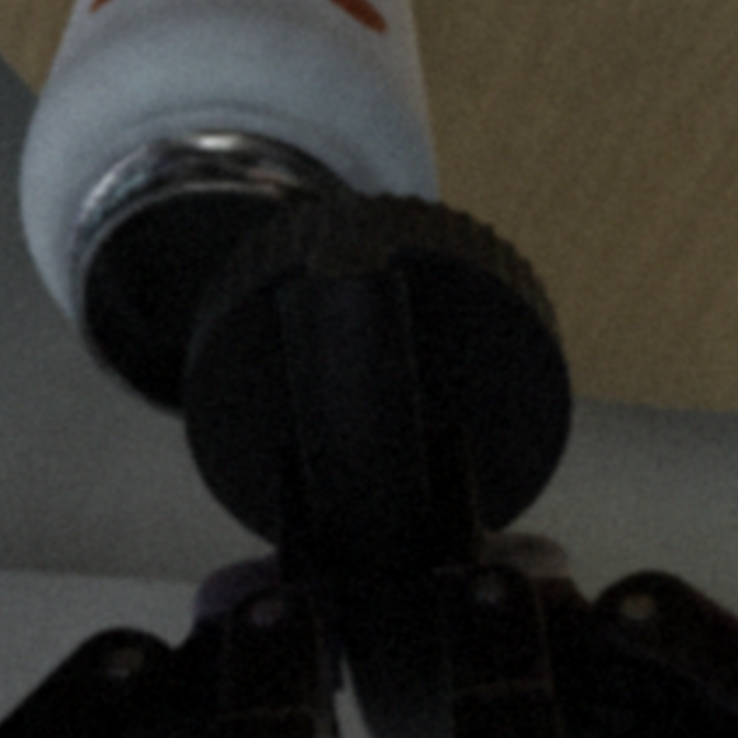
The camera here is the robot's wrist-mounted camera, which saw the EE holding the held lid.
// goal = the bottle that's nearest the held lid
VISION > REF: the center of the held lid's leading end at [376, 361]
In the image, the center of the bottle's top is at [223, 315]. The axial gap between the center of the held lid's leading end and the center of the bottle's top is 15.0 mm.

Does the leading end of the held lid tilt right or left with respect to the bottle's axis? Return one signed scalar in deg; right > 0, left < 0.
1.2

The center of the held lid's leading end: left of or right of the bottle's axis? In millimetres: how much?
Right, 29.2 mm

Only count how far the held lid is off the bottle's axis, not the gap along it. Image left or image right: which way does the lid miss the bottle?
Image right

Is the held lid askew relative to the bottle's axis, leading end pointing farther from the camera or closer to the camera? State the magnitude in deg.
Farther, 5.7°
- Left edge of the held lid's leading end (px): [190, 356]
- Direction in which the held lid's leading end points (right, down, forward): [-0.03, -0.57, 0.82]
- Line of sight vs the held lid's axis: 31.2°
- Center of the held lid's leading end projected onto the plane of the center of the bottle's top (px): [373, 315]
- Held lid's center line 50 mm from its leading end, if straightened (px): [388, 553]
